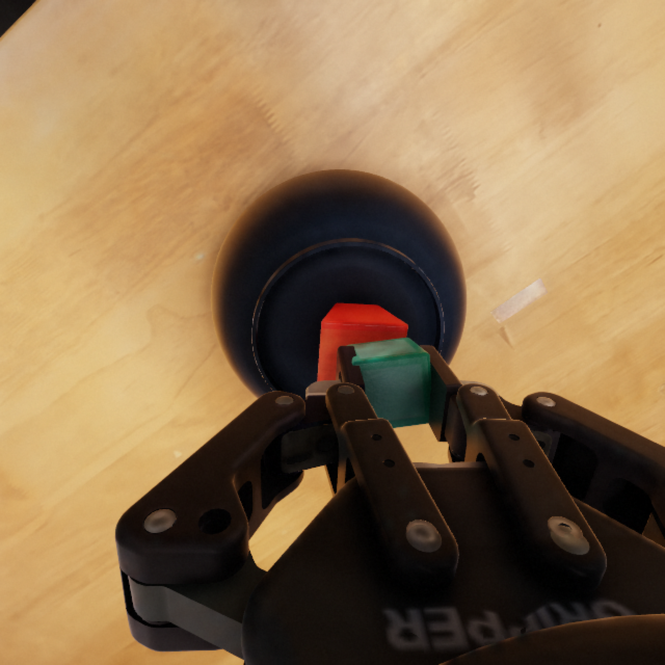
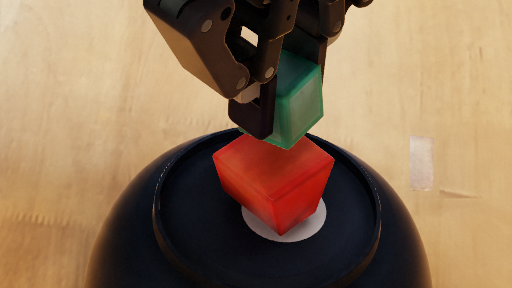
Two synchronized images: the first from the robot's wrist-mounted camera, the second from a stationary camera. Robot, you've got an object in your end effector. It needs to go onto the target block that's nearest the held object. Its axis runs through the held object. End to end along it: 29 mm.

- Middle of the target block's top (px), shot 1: (361, 361)
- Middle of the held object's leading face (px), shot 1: (379, 371)
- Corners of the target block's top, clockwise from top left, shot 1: (321, 320), (409, 325), (398, 398), (316, 396)
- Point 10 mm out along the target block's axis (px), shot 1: (364, 371)
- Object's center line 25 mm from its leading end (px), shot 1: (391, 389)
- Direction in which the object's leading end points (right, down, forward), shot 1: [-0.07, -0.19, 0.98]
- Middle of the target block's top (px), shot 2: (273, 155)
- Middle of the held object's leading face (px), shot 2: (281, 123)
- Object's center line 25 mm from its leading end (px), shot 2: (277, 78)
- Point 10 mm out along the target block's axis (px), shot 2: (275, 140)
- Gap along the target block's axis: 15 mm
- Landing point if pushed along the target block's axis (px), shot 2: (279, 146)
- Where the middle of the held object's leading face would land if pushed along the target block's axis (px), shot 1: (374, 357)
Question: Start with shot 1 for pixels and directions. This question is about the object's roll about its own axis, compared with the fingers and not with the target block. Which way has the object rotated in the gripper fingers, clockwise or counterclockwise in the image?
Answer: Counterclockwise
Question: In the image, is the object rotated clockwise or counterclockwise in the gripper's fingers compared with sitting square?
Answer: counterclockwise
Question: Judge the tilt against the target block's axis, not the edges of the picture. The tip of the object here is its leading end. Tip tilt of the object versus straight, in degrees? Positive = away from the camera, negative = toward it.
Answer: +10°
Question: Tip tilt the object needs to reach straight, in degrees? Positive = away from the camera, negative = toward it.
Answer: -10°
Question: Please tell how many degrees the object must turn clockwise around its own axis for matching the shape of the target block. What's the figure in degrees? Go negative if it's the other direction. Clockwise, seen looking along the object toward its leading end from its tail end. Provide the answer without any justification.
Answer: 10
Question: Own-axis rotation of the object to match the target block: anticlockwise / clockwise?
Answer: Clockwise
